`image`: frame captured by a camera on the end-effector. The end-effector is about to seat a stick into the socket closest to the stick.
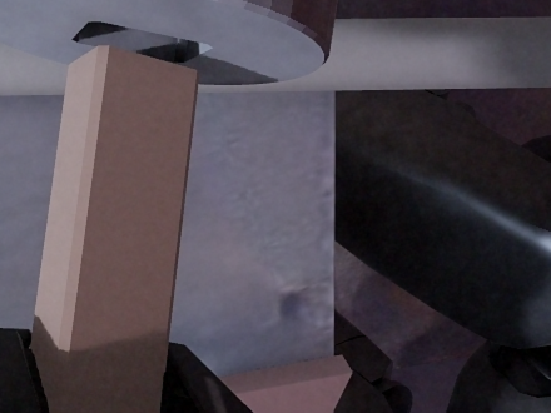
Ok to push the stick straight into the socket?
No. Swing the stick's back end 6.8° away from the camera, pivoting on its leading end. Turn it 10.7° counterclockwise, as seen from its back end. Move the stick 1.8 mm towards the camera. Then guide it straight in.

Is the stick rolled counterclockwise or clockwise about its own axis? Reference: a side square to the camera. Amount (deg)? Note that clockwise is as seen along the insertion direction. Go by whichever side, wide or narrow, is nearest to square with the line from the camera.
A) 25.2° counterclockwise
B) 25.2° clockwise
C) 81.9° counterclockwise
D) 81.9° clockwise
B
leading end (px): (133, 69)
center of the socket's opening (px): (139, 43)
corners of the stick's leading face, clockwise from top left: (65, 66), (101, 43), (203, 71), (159, 91)
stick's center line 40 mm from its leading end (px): (92, 389)
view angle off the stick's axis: 71.5°
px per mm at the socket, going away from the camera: 1.9
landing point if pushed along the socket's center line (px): (136, 46)
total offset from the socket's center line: 1.8 mm
